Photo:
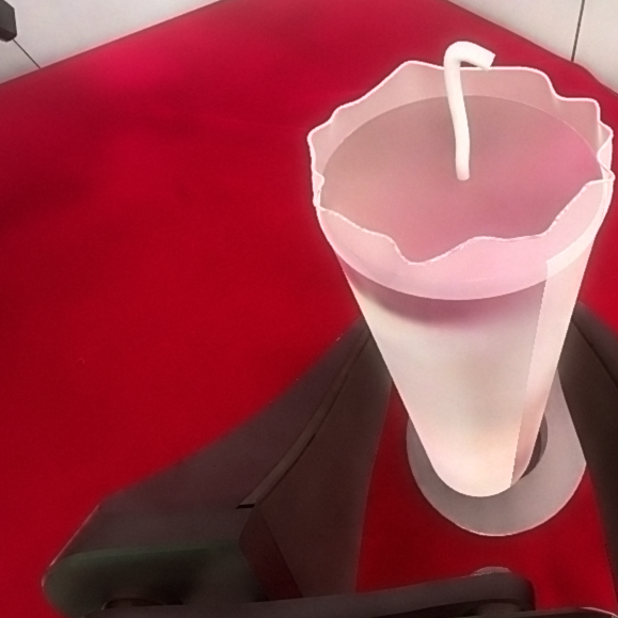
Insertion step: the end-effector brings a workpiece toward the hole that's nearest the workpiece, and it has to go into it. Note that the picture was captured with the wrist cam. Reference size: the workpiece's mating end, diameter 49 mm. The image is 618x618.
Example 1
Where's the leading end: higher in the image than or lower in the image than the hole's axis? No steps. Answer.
lower
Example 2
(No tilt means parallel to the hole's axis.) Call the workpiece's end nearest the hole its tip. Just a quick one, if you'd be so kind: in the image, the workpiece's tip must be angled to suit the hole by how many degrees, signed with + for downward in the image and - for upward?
-5°
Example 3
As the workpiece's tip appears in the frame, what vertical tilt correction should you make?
Tip tilted up
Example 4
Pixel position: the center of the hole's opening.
(498, 428)
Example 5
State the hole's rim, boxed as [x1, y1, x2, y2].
[448, 380, 547, 483]
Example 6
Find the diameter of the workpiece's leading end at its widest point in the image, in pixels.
108
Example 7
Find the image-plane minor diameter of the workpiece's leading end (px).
104
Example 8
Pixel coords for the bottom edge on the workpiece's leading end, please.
(479, 497)
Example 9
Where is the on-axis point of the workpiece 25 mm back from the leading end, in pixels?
(479, 422)
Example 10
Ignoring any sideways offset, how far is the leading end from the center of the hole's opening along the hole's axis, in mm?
Can't tell exactly when looking along the axis: about 4 to 27 mm. A side view would help.
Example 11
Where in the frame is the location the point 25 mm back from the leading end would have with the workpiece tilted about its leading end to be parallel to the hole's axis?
(479, 427)
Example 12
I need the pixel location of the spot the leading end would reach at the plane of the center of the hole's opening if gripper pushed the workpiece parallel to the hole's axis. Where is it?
(480, 444)
